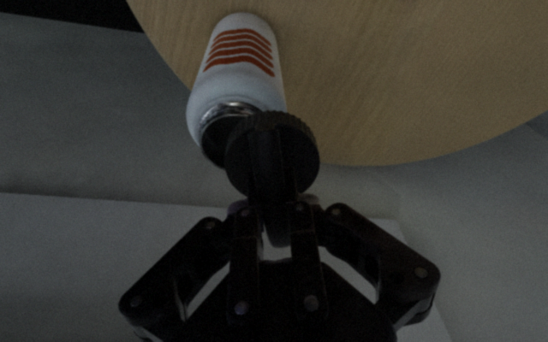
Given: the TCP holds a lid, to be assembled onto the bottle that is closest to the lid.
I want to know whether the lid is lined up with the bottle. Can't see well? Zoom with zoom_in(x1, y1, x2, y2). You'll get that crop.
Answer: zoom_in(160, 10, 420, 270)
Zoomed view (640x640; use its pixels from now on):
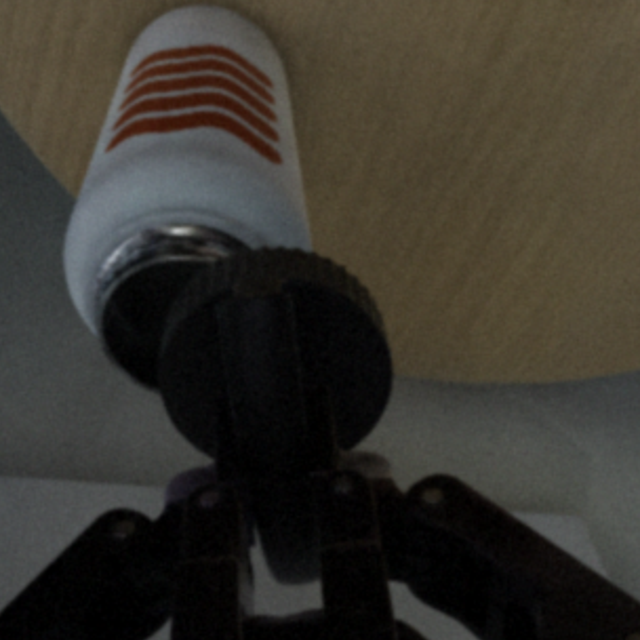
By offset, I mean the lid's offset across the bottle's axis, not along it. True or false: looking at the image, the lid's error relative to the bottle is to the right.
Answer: True
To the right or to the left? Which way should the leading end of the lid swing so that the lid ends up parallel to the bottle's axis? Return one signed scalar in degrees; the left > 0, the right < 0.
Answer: 1
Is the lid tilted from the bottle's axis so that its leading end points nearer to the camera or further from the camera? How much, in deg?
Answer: further, 6°
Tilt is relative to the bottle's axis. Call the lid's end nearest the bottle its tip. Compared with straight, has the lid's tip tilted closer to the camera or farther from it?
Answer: Farther from the camera.
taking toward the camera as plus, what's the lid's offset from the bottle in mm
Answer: +5.8 mm
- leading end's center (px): (274, 348)
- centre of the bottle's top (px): (185, 333)
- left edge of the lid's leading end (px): (163, 345)
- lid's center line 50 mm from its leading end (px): (279, 449)
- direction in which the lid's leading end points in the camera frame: [-0.03, -0.57, 0.82]
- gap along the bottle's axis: 15.0 mm
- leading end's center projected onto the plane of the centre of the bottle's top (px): (273, 320)
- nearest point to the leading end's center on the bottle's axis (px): (182, 361)
